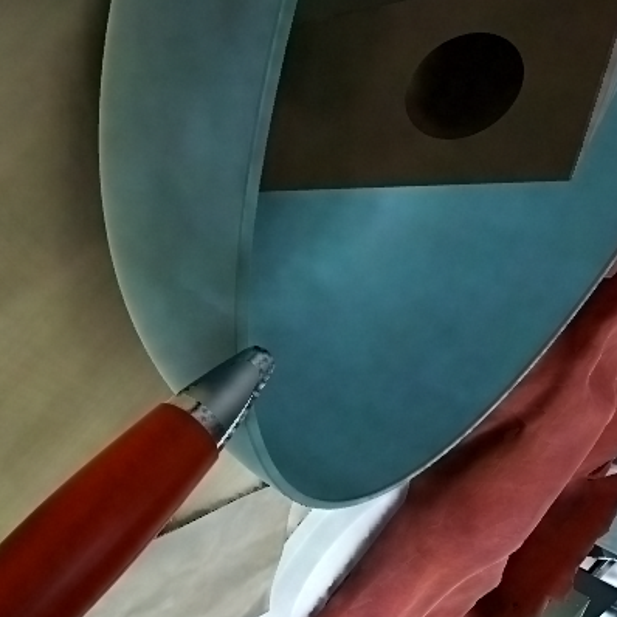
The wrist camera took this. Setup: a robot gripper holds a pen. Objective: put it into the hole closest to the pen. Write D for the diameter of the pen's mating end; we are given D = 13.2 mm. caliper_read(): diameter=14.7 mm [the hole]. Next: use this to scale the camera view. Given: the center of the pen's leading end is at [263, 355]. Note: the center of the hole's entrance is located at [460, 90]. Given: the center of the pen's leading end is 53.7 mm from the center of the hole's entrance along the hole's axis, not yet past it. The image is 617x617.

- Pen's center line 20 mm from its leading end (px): [161, 458]
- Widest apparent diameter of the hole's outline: 128 px
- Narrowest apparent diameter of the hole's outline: 95 px
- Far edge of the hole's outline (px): [429, 136]
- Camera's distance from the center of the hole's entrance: 11.1 cm
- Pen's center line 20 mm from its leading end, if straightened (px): [186, 473]
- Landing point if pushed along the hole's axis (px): [422, 113]
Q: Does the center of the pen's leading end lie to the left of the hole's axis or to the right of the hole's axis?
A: Left
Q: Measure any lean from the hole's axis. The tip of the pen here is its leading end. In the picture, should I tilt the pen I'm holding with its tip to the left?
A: Yes
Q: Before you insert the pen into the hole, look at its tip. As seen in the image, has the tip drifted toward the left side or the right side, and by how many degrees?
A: The right side, 10 degrees
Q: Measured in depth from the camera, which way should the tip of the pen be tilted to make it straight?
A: Away from the camera
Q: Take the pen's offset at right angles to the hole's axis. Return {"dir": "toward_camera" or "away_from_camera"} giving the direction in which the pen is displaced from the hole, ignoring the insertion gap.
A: {"dir": "away_from_camera"}
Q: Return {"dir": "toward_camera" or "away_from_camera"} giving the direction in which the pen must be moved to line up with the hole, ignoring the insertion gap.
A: {"dir": "toward_camera"}
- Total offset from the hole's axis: 5.4 mm
